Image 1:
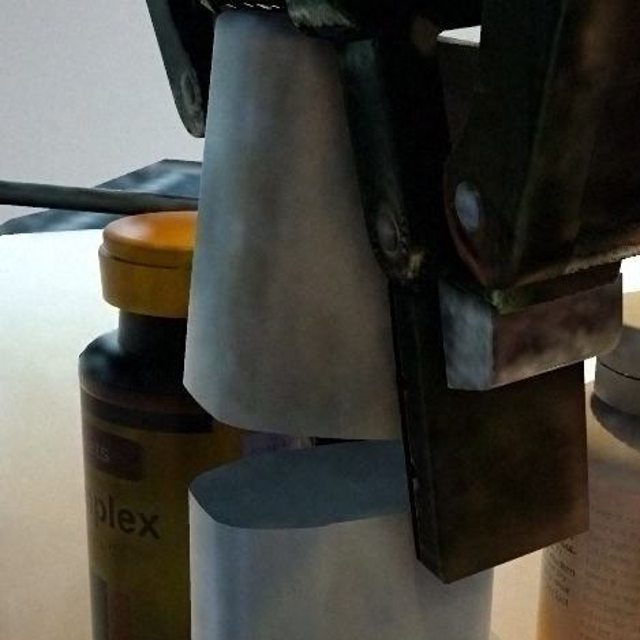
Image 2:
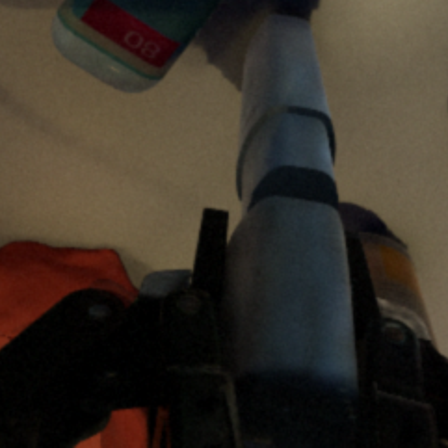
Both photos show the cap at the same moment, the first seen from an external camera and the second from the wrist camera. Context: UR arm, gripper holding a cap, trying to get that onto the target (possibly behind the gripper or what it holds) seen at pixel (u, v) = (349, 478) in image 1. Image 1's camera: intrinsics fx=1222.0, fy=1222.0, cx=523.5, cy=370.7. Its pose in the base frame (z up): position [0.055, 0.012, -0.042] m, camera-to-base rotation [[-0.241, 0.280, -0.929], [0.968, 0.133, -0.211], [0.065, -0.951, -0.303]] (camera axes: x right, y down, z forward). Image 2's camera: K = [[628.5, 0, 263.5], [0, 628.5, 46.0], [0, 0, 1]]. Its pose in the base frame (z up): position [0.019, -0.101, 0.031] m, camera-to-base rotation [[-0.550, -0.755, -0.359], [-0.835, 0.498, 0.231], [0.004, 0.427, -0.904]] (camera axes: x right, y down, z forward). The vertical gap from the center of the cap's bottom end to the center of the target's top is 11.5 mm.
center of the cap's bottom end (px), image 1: (371, 397)
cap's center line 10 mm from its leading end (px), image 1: (380, 321)
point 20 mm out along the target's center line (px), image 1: (353, 331)
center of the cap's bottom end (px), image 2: (282, 261)
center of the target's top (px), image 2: (288, 226)
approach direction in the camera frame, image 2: [0.00, -0.43, 0.90]
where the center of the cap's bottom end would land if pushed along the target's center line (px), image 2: (281, 230)
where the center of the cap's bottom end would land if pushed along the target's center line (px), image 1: (368, 480)
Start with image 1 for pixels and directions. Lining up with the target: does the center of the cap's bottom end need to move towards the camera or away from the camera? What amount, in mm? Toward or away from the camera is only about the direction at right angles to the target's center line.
0.7 mm away
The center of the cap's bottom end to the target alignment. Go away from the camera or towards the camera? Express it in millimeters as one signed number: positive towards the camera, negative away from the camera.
-0.7
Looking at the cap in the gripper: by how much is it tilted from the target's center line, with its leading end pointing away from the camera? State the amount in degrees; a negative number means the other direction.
-1.1
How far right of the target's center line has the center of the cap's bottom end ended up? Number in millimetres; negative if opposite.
+2.4
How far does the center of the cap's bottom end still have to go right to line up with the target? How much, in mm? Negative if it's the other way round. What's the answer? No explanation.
-2.4
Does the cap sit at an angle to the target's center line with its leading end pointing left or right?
left
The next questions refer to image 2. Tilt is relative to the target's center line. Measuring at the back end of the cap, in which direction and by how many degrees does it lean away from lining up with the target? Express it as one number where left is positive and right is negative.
+2.6°
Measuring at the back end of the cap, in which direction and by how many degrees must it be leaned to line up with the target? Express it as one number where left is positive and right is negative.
-2.6°
